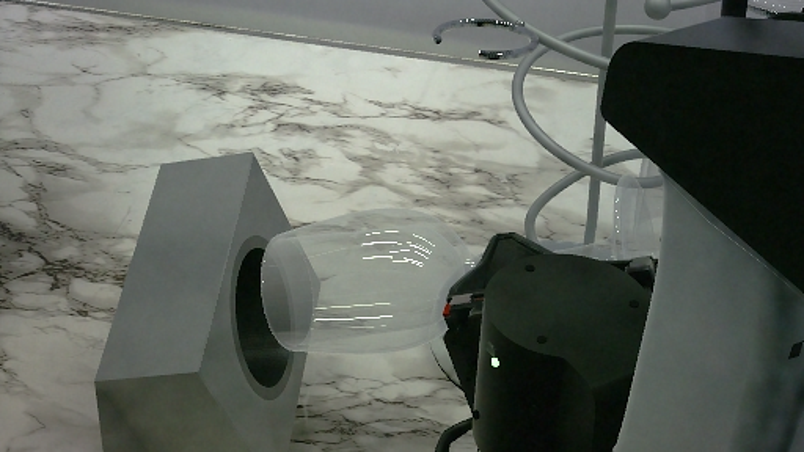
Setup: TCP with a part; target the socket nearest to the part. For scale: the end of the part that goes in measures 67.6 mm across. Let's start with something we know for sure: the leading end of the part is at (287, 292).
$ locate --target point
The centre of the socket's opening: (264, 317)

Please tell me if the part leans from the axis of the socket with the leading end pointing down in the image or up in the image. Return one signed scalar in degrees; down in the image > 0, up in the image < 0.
0.8
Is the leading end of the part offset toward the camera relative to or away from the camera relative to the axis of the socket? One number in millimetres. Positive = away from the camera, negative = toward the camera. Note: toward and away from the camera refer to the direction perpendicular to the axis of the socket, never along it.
1.4
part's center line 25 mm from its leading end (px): (333, 286)
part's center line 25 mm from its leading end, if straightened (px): (334, 287)
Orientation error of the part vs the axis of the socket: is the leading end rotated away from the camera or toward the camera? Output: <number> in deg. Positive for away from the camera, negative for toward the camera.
4.7
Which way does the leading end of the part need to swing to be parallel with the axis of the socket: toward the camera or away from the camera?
toward
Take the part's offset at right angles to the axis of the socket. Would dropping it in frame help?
Yes
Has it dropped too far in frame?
No
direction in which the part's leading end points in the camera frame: [-0.92, 0.13, 0.37]
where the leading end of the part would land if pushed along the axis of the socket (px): (263, 294)
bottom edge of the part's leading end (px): (294, 351)
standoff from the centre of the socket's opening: 13.3 mm
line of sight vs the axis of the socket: 67.5°
